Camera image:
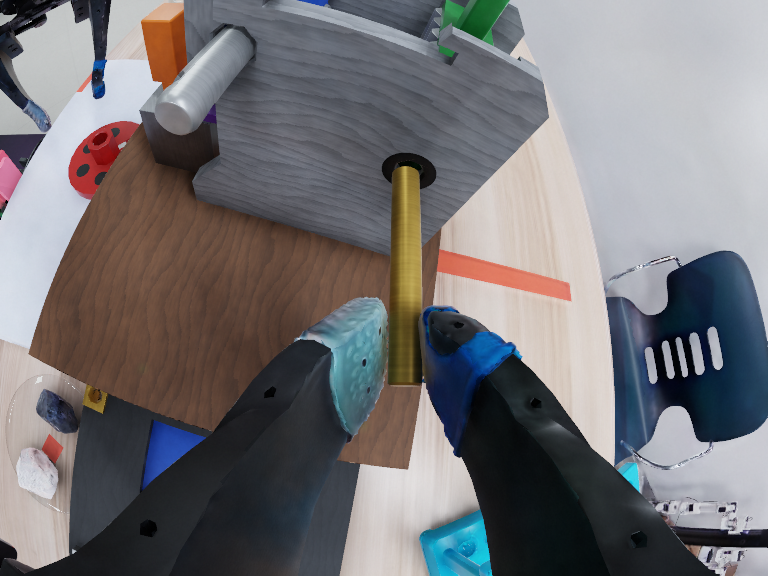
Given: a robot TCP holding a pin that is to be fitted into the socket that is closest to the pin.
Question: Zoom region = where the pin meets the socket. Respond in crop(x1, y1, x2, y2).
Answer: crop(300, 90, 480, 270)
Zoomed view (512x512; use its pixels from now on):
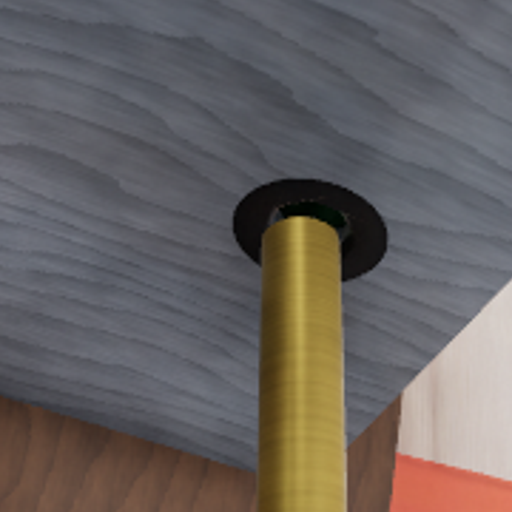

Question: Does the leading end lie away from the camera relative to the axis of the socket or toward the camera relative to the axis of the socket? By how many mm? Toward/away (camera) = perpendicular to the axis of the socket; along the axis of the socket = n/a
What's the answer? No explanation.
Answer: Toward, 8.3 mm

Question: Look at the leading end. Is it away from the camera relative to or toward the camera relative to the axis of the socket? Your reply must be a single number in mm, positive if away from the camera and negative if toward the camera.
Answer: -8.3

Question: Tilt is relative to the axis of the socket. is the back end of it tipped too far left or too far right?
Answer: right
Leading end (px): (300, 237)
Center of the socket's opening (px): (310, 233)
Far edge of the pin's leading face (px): (295, 260)
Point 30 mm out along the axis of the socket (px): (264, 455)
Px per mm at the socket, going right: 8.7
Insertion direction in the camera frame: [0.19, -0.91, 0.38]
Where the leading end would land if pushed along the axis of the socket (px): (312, 182)
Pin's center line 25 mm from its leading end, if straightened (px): (256, 442)
